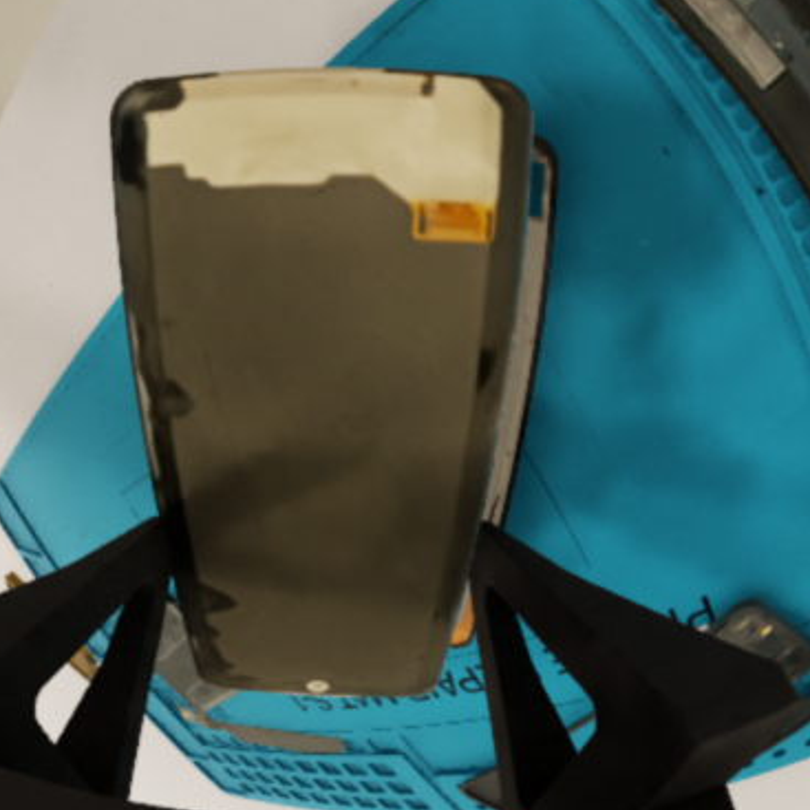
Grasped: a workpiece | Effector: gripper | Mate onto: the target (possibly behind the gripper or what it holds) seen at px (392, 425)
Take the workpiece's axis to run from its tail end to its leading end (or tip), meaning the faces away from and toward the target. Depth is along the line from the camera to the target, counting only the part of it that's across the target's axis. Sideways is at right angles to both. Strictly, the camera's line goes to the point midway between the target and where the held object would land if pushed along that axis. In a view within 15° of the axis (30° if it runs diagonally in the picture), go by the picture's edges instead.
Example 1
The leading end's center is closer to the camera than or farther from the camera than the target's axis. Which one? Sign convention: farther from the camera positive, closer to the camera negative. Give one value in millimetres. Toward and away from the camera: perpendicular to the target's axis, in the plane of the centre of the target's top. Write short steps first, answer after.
Leading end at [319, 492], target at [392, 425]
Gap along the axis ≈ 44.0 mm
Pushed straight on, it lands at [395, 411]
Its miss has a component of 12.7 px closer to the camera
Scale that way ≈ 3.14 px/mm
Offset = 12.7 / 3.14 = 4.0 mm
Answer: -4.0

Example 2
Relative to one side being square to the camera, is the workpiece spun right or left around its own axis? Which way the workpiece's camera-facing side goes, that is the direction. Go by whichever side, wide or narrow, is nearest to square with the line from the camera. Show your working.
Across its leading end, its midline runs from [154, 483] to [488, 493]
Square to the camera, that would run from [152, 473] to [486, 502]
So it's rolled about 4° left
Answer: Left

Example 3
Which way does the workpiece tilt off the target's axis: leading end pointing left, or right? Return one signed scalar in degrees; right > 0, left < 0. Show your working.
Leading end at [319, 492]
10 mm back along its center line: [316, 524]
If it were straight, that would be at [294, 517]
The difference has a component of 20.3 px right
At about 5.31 px/mm, that's 20.3 / 5.31 = 3.8 mm
Its tail end leans asin(3.8 / 10) = 22° that way, so its leading end points left
Answer: -22
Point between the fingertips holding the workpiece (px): [320, 544]
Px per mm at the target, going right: 3.6
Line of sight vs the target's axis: 32°
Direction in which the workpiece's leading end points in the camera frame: [0.06, -0.41, 0.91]
